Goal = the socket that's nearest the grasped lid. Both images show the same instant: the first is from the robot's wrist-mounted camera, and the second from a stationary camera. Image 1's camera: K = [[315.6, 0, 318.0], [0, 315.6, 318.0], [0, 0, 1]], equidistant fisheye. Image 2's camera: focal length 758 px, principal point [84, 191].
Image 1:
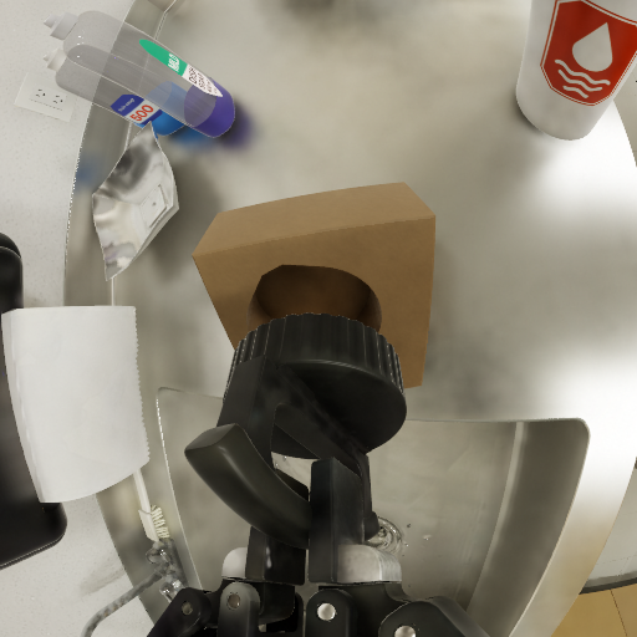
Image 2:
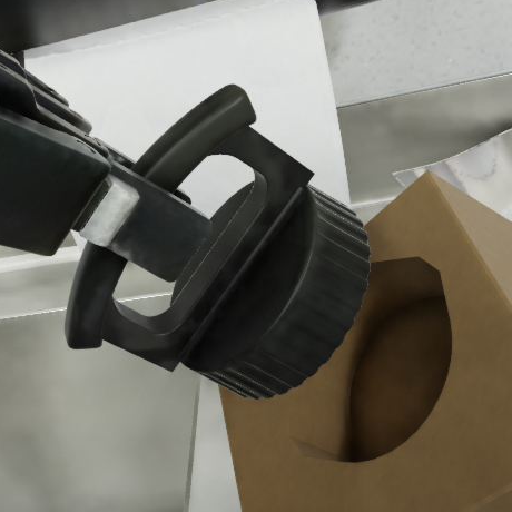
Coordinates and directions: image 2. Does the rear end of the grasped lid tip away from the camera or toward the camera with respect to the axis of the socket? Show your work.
Leading end at [286, 296]
30 mm back along its center line: [213, 254]
If it were straight, that would be at [212, 260]
The difference has a component of 2.3 px away from the camera
At about 1.71 px/mm, that's 2.3 / 1.71 = 1.3 mm
Its rear end leans asin(1.3 / 30) = 2° that way, so its leading end points toward the camera
Answer: away
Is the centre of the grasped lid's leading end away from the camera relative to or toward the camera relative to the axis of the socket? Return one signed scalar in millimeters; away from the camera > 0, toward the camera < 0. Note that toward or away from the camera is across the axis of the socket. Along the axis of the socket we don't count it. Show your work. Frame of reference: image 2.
Image 2: leading end at [286, 296], socket at [360, 357]
Image 1: leading end at [315, 377], socket at [314, 324]
Let g be the gap along the axis, d the offset away from image 2's camera, and s the offset downward in image 2
s ≈ -7.3 mm
In image 2 it looks 27.4 mm out along the axis: 0.73 g + 0.68 d + 0.01 s = 27.4
In image 1 it looks -0.5 mm across the axis (right is positive): -0.74 d + 0.68 s = -0.5
Solving: g = 43.3 mm, d = -6.0 mm
Answer: -6.0
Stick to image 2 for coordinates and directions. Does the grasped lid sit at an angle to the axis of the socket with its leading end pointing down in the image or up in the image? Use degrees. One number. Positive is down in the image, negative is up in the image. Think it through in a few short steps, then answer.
Leading end at [286, 296]
30 mm back along its center line: [213, 254]
If it were straight, that would be at [212, 260]
The difference has a component of 5.3 px up in the image
At about 3.26 px/mm, that's 5.3 / 3.26 = 1.6 mm
Its rear end leans asin(1.6 / 30) = 3° that way, so its leading end points down in the image
Answer: 3
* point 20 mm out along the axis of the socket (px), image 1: [316, 352]
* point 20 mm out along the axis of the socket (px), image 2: [318, 337]
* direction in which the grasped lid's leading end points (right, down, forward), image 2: [0.83, 0.47, 0.30]
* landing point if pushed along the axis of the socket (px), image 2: [381, 343]
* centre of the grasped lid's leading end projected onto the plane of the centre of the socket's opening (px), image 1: [313, 310]
